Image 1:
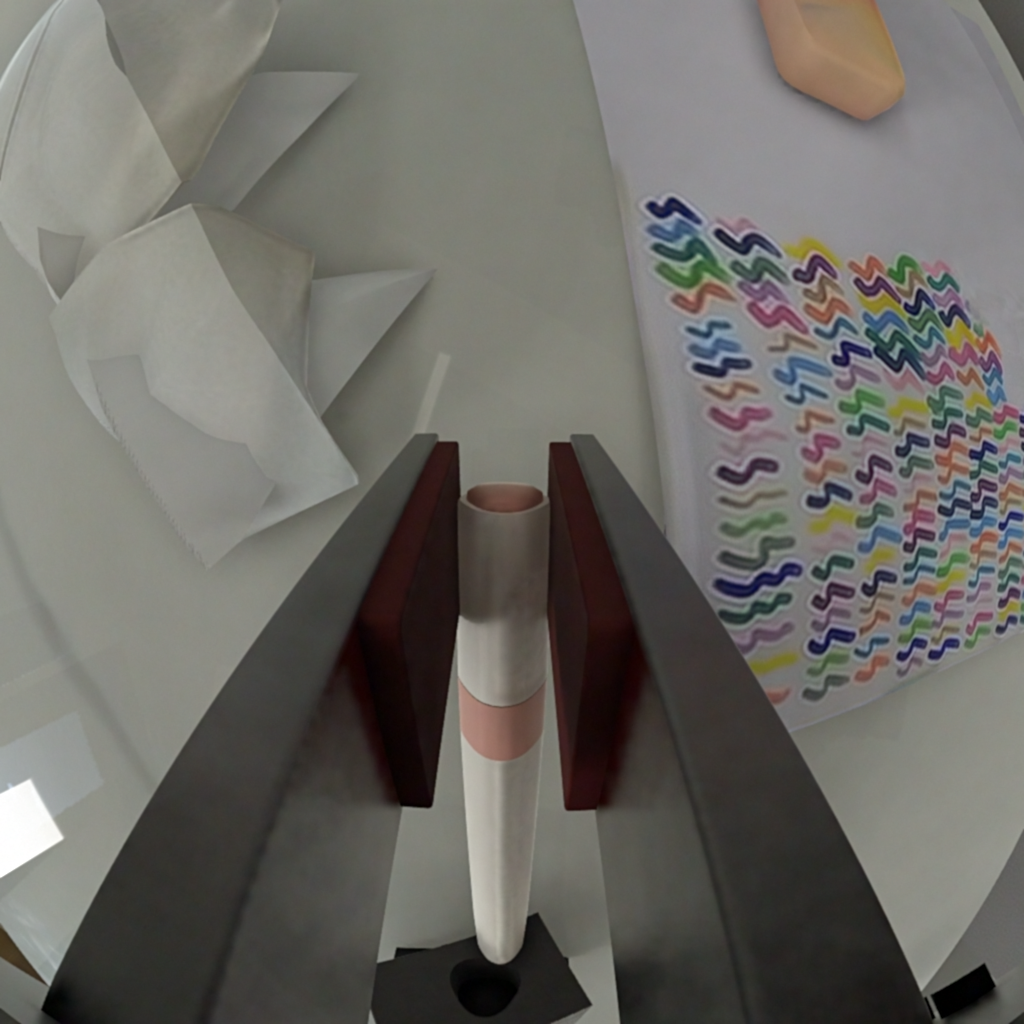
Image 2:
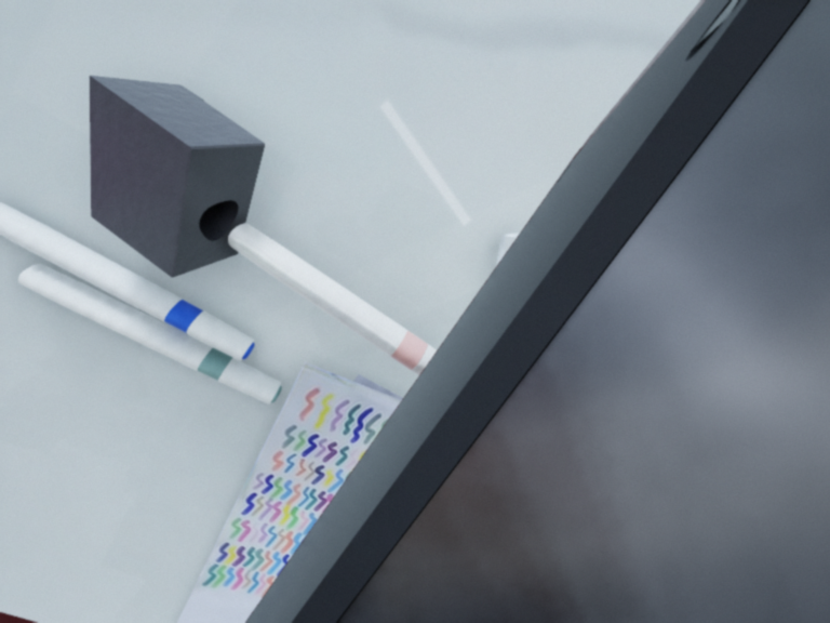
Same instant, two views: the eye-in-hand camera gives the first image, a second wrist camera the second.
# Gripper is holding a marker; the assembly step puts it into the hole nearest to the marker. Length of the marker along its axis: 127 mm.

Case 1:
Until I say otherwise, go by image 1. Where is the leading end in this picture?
(500, 945)
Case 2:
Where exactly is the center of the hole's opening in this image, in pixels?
(485, 984)
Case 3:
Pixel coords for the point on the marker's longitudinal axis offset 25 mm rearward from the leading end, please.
(500, 905)
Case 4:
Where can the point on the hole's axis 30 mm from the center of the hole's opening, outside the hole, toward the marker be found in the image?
(480, 960)
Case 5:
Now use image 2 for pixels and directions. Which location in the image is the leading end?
(236, 233)
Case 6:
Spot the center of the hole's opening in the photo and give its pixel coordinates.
(219, 220)
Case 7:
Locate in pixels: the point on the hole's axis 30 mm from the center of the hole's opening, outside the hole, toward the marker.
(277, 262)
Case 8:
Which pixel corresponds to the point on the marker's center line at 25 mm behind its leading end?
(285, 267)
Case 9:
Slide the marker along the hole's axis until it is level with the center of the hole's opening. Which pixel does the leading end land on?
(233, 232)
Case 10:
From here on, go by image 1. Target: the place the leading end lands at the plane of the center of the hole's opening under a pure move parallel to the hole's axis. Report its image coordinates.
(500, 946)
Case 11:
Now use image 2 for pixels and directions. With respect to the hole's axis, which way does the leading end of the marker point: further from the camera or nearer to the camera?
nearer
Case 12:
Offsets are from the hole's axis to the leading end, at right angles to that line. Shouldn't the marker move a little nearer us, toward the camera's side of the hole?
Yes
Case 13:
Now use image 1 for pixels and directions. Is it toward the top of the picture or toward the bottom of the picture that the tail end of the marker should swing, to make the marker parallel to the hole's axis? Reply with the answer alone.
down
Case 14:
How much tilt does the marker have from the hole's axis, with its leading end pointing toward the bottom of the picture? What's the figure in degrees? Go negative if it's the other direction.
9
